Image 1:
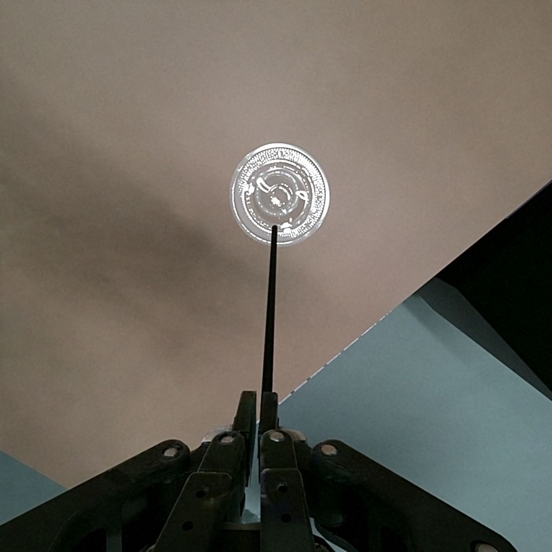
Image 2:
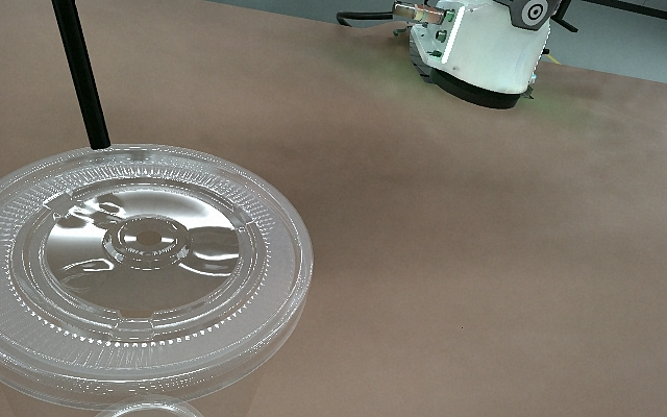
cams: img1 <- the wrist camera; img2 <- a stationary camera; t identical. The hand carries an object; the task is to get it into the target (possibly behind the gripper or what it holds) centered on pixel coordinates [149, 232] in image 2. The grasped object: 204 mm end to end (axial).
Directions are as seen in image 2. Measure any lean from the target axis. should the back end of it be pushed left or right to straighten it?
right

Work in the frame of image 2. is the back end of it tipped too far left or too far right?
left

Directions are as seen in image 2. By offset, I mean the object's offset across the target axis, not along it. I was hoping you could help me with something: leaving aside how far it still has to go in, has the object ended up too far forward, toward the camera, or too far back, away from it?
back

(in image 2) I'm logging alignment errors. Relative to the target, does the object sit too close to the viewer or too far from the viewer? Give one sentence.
It sits too far from the viewer.

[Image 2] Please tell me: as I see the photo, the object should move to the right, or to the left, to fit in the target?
To the right

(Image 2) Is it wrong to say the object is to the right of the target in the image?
Yes

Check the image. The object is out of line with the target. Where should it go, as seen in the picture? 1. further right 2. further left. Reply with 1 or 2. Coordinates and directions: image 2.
1

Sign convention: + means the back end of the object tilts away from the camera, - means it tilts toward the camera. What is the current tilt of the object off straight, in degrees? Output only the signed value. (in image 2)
+19
